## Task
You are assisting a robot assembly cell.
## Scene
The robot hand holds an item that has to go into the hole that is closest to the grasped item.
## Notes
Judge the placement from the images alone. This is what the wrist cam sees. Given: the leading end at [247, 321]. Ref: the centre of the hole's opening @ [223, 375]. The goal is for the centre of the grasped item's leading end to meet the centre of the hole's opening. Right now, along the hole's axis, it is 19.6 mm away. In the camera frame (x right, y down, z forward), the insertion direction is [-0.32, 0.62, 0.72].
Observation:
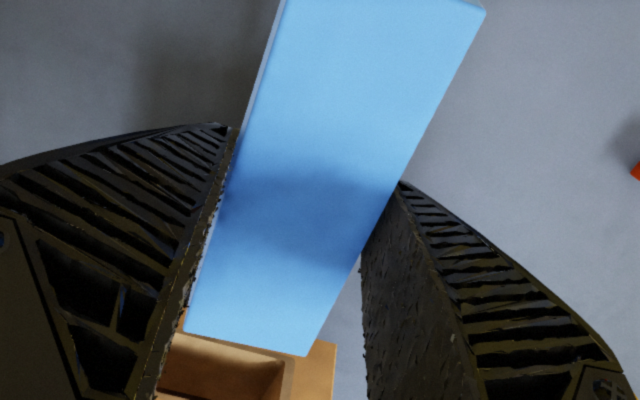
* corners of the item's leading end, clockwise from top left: [191, 285], [306, 312], [306, 359], [181, 332]
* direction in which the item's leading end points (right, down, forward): [-0.33, 0.76, 0.56]
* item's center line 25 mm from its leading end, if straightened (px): [276, 263]
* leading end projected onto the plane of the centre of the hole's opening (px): [229, 357]
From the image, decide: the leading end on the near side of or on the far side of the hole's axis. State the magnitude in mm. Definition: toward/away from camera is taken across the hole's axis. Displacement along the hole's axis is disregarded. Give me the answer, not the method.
5.0 mm to the far side
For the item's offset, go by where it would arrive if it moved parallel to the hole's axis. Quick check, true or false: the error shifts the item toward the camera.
False
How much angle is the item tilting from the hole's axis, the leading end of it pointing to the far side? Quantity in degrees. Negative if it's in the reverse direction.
-12.0
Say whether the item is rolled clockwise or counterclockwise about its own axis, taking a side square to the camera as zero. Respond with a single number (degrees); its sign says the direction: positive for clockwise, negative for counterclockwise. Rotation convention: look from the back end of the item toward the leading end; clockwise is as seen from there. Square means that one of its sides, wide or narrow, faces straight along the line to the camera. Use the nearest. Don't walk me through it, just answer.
-12.4
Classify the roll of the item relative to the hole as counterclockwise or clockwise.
counterclockwise
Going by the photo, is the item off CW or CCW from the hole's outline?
It's off 3.1° CCW.
